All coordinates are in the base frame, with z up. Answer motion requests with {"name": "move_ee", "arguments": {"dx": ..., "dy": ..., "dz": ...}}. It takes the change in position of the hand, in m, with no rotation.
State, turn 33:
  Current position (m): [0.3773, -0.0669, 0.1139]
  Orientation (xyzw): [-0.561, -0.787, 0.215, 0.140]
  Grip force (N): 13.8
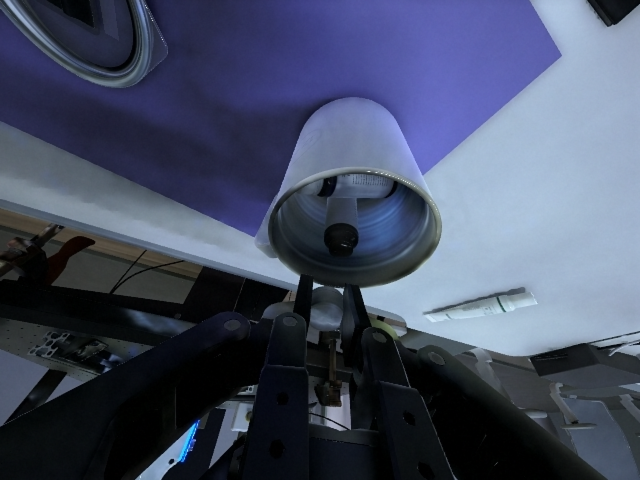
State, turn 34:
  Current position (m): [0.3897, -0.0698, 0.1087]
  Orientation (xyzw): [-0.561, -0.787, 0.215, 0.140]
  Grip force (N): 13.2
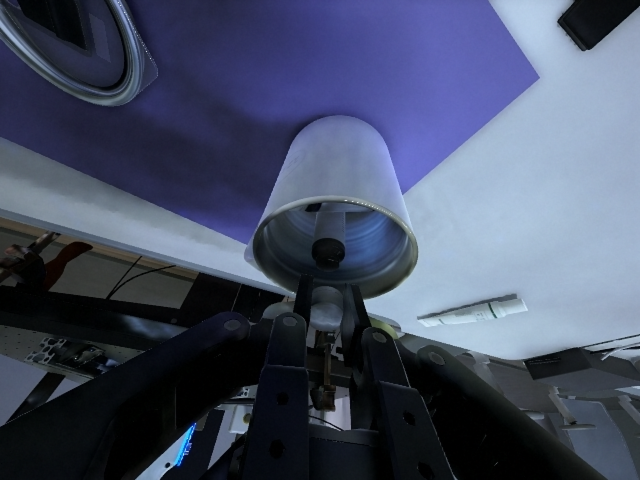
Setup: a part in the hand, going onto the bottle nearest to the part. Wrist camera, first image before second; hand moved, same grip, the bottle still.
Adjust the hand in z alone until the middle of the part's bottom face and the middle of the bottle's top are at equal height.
{"name": "move_ee", "arguments": {"dx": 0.0000, "dy": 0.0000, "dz": -0.0270}}
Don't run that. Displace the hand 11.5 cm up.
{"name": "move_ee", "arguments": {"dx": 0.0000, "dy": 0.0000, "dz": 0.1150}}
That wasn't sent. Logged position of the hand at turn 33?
[0.3773, -0.0669, 0.1139]
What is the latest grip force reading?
13.2 N
